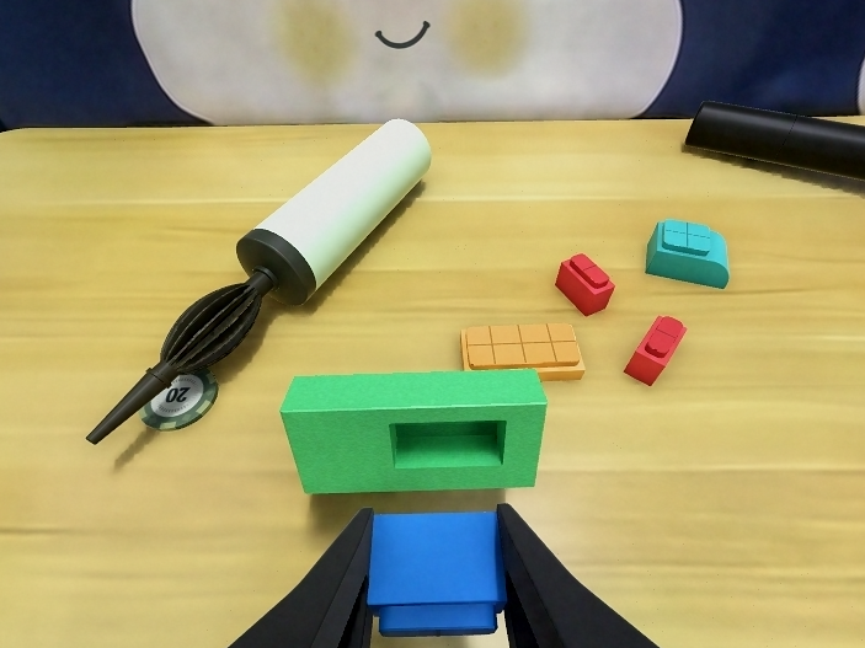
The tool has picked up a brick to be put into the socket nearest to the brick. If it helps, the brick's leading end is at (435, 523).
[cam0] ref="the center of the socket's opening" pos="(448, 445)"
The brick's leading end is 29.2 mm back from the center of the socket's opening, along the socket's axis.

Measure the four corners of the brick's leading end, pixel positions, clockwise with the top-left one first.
(371, 514), (499, 511), (492, 532), (378, 535)

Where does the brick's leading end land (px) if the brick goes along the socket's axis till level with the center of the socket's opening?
(433, 441)

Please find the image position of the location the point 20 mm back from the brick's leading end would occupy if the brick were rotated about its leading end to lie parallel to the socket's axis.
(437, 604)

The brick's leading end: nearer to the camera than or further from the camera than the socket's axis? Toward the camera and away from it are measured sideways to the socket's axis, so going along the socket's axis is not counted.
nearer

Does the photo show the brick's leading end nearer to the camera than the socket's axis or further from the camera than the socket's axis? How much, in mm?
nearer, 1.8 mm

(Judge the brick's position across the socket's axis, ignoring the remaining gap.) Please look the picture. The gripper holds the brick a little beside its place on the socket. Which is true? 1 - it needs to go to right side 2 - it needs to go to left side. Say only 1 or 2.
1

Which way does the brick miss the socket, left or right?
left

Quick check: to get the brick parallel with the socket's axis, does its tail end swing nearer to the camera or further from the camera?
nearer

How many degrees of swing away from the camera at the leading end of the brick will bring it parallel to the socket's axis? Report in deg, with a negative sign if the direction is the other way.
+16
